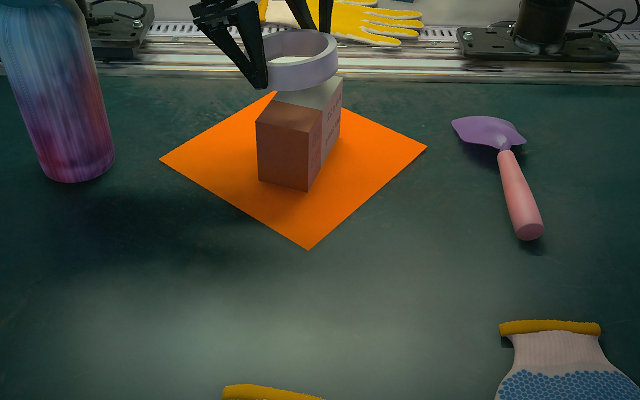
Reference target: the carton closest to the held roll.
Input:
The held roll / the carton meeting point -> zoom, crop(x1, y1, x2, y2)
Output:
crop(210, 30, 380, 200)
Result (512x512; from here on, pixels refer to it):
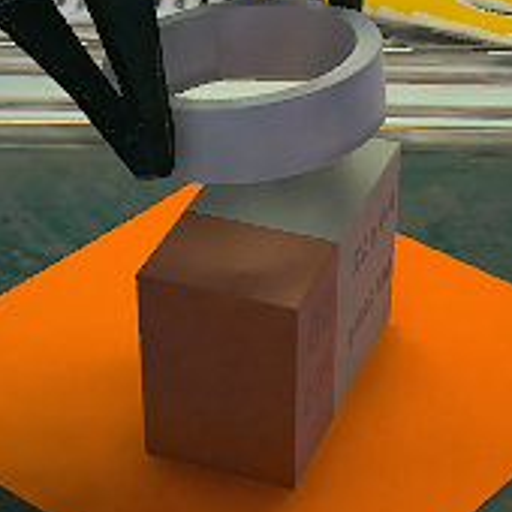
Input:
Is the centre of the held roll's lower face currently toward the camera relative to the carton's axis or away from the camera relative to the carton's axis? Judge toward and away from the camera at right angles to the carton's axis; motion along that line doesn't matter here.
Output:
Away
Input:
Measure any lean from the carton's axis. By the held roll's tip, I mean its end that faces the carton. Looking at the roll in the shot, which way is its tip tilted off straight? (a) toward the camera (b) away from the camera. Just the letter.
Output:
a
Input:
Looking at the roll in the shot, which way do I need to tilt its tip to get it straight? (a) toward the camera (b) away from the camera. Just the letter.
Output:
b
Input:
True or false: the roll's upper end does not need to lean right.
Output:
false
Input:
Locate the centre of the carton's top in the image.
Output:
(275, 204)
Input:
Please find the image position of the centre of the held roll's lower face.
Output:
(250, 121)
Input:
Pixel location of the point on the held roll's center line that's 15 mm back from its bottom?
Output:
(244, 77)
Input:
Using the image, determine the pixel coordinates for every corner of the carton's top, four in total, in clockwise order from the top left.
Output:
(255, 113), (402, 141), (298, 310), (132, 273)
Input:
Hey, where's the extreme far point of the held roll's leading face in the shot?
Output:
(252, 67)
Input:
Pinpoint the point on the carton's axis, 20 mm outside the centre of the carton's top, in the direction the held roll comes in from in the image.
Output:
(275, 148)
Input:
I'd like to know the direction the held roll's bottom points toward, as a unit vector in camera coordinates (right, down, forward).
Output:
[0.09, 0.80, 0.59]
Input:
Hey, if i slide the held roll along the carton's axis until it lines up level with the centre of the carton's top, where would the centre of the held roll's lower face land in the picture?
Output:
(250, 181)
